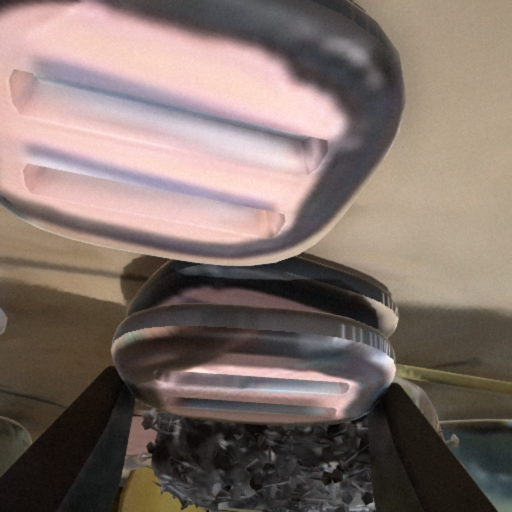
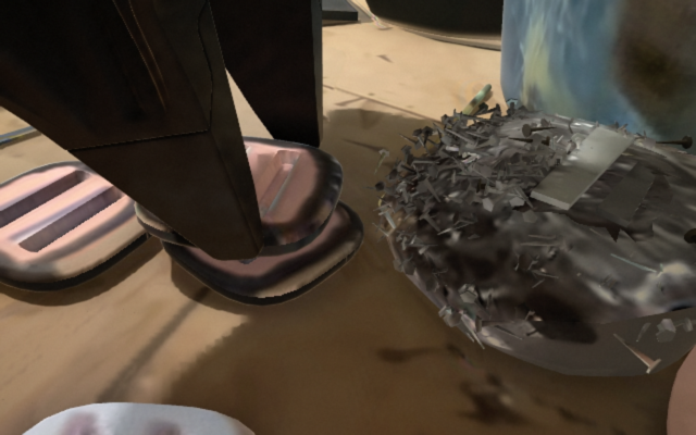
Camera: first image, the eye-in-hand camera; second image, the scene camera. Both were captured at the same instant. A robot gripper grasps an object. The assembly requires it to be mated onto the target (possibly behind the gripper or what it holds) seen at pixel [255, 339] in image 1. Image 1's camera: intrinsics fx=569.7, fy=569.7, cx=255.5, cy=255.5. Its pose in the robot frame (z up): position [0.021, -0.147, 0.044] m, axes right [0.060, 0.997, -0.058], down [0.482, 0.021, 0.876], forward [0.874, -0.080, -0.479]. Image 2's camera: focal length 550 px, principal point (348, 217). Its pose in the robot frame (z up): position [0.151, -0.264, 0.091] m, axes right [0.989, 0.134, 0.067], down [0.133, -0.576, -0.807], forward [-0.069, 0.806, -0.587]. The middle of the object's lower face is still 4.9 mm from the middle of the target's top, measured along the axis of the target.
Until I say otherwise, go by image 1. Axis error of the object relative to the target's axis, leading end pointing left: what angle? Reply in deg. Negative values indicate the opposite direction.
-1
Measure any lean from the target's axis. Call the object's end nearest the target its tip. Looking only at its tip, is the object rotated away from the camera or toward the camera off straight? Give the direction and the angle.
Away from the camera, 2°
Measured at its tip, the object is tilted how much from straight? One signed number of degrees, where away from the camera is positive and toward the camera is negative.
+2°
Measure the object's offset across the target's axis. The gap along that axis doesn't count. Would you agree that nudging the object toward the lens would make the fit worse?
Yes
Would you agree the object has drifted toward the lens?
Yes
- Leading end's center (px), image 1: (253, 356)
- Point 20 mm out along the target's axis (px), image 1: (248, 451)
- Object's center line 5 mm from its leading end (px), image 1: (251, 384)
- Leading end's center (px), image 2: (245, 199)
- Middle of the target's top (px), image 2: (263, 219)
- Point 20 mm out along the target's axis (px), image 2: (261, 149)
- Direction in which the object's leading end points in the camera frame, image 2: [-0.04, 0.81, 0.59]
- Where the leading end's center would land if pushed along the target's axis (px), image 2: (246, 215)
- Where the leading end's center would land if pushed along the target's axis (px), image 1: (255, 330)
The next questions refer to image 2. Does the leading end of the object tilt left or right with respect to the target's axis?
Right
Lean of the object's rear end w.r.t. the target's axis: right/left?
Left
